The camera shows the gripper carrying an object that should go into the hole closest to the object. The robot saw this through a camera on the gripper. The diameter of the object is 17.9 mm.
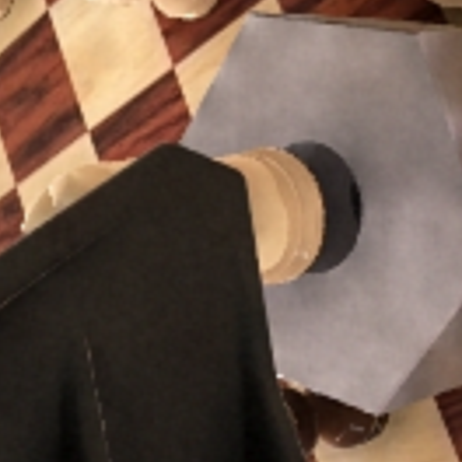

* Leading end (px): [274, 215]
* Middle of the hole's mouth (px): [308, 207]
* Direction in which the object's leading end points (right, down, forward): [0.69, -0.06, 0.72]
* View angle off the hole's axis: 40°
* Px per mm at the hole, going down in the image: 7.2
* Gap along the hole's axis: 9.2 mm
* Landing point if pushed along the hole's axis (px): [318, 209]
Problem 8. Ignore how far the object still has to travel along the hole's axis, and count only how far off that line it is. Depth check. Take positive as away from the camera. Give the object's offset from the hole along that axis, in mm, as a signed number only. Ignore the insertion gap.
-1.8
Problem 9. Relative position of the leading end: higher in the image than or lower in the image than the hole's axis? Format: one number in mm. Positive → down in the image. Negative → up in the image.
0.4
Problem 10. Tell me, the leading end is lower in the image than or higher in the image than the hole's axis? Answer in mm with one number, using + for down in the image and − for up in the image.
0.4
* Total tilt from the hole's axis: 1°
